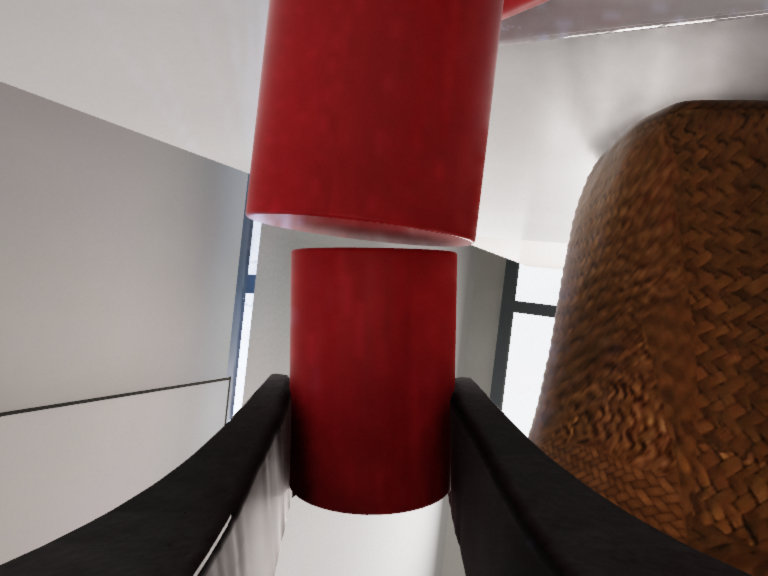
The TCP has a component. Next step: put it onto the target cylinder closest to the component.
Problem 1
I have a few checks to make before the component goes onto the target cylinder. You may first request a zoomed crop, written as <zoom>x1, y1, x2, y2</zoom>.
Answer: <zoom>180, 156, 600, 576</zoom>
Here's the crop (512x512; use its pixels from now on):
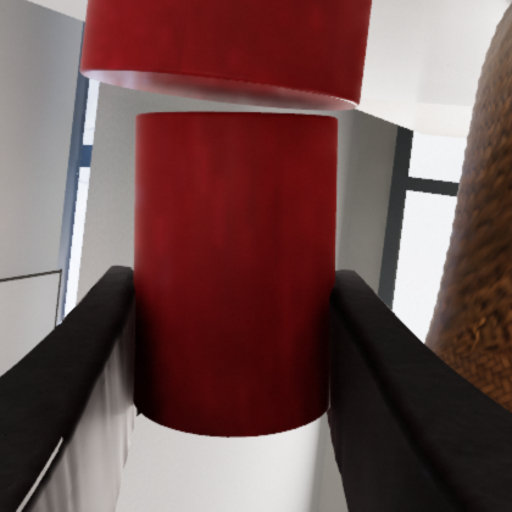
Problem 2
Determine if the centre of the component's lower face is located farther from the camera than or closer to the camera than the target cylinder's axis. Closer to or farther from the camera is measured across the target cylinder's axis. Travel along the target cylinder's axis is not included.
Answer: Farther
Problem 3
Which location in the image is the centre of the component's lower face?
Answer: [236, 116]
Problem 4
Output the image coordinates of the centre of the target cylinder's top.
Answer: [220, 93]
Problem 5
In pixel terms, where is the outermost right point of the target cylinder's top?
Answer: [357, 109]
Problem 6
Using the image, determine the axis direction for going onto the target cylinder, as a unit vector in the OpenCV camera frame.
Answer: [0.12, -0.99, -0.02]
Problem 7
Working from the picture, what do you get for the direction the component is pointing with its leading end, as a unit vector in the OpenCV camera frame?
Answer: [0.02, -1.00, -0.03]
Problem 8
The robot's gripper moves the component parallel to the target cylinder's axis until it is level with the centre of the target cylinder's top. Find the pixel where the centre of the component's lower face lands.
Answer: [238, 98]
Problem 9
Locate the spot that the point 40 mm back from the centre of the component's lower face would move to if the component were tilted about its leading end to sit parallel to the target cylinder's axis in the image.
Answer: [210, 343]
